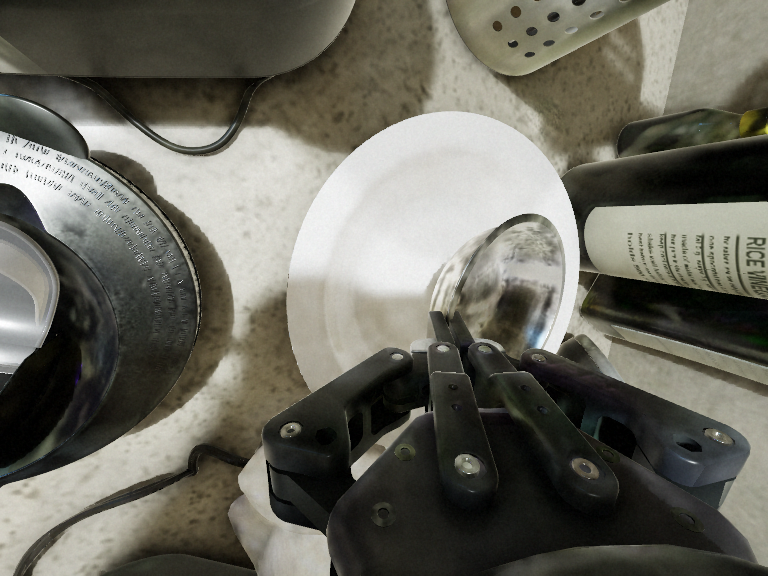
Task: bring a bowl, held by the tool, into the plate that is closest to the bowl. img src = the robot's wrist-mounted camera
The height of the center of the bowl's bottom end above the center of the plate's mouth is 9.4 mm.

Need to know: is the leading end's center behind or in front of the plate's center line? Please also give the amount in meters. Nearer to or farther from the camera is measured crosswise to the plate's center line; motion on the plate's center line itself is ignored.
0.0008 m behind
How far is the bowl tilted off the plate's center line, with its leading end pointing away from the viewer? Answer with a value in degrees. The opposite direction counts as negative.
-14
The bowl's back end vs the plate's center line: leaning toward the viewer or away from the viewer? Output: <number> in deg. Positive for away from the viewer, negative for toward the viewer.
14
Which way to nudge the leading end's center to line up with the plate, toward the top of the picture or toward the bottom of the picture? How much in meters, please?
0.0004 m down
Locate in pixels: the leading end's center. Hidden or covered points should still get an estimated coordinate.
[470, 298]
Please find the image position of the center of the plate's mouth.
[461, 296]
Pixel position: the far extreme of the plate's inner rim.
[554, 328]
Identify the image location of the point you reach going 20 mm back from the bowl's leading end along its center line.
[496, 308]
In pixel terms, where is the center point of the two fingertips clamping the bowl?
[442, 327]
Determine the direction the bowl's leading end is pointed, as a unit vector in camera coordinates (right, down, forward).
[-0.58, -0.26, 0.77]
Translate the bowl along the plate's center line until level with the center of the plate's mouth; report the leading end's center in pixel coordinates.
[462, 295]
